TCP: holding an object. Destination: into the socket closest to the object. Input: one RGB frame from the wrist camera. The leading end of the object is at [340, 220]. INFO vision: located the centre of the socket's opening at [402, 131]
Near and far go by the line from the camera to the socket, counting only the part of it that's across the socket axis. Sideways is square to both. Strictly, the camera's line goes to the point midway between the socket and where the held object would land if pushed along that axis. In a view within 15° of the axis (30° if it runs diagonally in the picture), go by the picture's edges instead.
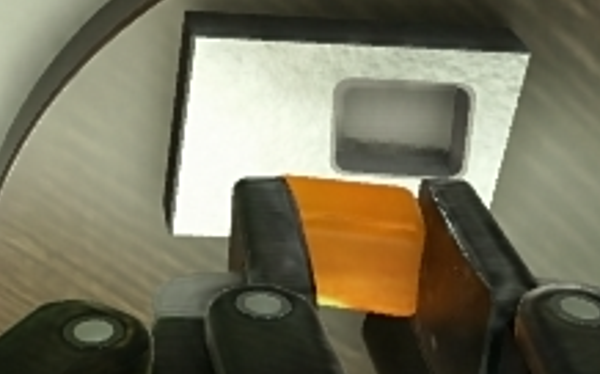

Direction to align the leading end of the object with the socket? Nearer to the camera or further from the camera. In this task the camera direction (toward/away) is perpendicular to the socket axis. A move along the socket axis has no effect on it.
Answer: Further

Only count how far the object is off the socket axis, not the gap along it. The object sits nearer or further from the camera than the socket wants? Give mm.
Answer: Nearer, 8 mm.

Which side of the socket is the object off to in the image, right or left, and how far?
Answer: Left, 15 mm

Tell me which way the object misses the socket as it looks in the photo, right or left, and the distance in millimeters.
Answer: Left, 15 millimeters

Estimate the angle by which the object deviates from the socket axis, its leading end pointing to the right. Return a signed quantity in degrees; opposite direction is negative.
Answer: 9

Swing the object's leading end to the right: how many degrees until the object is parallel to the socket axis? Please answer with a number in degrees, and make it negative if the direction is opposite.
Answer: -9

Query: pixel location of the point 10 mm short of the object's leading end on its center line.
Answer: [344, 260]

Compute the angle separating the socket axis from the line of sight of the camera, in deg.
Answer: 32 deg

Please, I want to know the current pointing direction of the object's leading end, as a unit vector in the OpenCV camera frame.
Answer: [0.09, -0.52, 0.85]

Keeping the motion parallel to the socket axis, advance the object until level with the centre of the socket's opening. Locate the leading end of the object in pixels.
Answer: [303, 133]

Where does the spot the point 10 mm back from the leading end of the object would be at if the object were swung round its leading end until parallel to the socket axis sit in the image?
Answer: [356, 258]
